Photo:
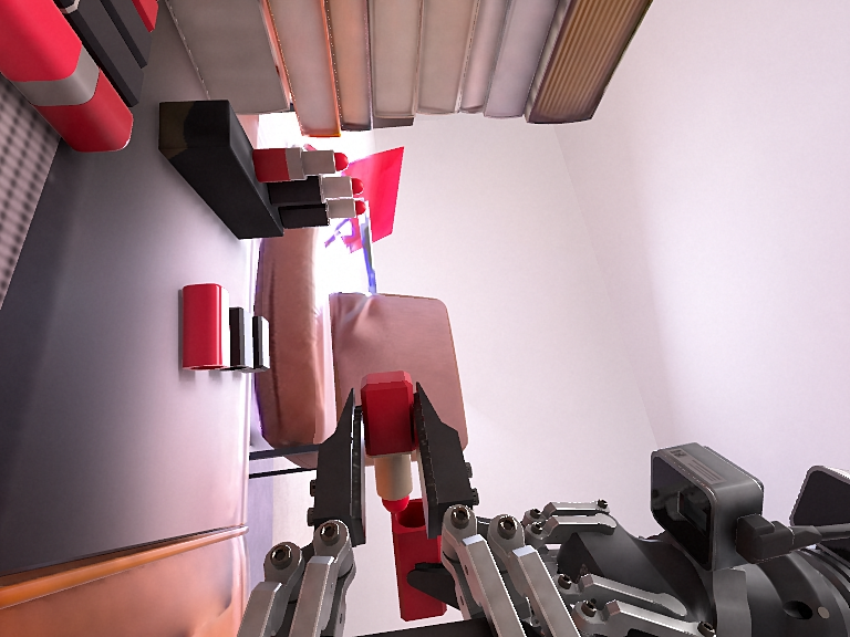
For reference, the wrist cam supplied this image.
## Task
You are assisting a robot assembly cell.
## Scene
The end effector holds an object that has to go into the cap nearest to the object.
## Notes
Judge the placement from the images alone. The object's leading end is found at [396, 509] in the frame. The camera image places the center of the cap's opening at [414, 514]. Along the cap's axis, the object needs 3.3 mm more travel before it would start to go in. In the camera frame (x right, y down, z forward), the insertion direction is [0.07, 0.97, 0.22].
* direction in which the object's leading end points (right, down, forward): [0.06, 0.99, 0.15]
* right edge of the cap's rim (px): [433, 511]

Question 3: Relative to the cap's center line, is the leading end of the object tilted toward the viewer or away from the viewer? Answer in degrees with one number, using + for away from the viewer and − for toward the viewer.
-4.5

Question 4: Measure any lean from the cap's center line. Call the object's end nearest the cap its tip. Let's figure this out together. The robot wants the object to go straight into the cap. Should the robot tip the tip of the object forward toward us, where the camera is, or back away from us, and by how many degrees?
Back away from us, 4.5 degrees.
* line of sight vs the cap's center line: 52.1°
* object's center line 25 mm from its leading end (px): [392, 455]
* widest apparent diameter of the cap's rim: 38 px
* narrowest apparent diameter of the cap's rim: 26 px
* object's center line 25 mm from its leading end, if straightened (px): [391, 457]
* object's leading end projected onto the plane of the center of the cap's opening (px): [397, 516]
